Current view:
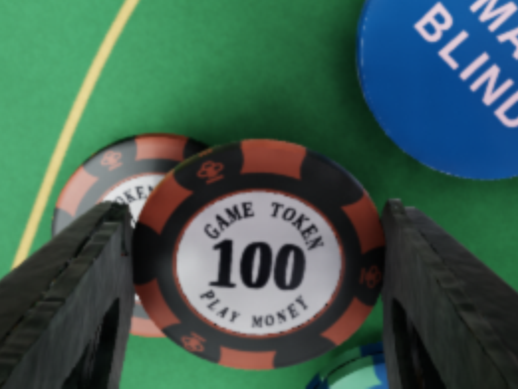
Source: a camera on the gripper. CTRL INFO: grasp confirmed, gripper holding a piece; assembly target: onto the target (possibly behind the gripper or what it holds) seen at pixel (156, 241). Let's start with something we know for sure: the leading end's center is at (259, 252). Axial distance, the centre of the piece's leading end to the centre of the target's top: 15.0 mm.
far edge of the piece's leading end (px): (235, 354)
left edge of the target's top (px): (49, 221)
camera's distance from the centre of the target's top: 11.7 cm
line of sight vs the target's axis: 31 deg
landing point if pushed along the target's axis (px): (260, 207)
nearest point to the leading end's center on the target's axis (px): (139, 291)
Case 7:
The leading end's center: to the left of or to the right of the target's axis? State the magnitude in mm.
18 mm right
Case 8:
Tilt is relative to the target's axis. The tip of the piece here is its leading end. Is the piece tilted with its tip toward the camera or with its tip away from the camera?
It's tilted 6° with its tip toward the camera.
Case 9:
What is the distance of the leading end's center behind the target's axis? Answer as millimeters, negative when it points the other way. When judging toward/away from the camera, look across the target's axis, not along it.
-10
